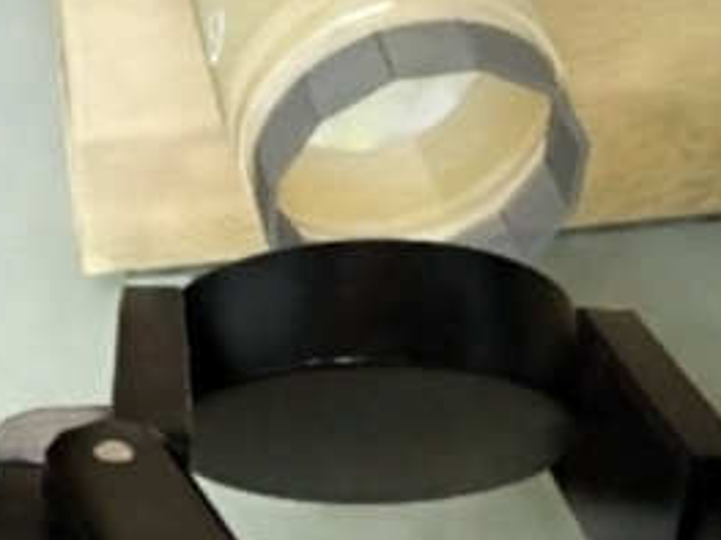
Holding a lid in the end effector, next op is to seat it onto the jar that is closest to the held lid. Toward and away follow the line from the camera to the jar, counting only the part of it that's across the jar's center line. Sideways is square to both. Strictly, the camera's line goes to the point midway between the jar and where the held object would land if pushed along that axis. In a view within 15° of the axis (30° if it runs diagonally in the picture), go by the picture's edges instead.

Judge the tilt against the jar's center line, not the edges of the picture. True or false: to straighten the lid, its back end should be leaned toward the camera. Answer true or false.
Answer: true
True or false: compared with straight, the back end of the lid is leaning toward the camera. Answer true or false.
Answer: false
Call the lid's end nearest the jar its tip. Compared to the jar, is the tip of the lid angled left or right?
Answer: Right.
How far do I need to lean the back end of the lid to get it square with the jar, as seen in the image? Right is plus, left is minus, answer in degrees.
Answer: 14°
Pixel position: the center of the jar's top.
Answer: (426, 195)
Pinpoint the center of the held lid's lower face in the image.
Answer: (362, 331)
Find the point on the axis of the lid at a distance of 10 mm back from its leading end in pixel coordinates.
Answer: (366, 410)
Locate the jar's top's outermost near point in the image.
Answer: (388, 74)
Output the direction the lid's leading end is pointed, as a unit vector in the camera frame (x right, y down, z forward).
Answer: [0.04, -0.89, 0.46]
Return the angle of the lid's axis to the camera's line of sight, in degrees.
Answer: 66
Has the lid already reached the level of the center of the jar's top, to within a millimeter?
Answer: no
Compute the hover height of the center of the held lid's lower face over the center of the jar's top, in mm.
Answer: 20.8
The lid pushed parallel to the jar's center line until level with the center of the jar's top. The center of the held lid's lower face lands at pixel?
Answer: (327, 215)
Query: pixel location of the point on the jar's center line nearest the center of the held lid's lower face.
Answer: (471, 310)
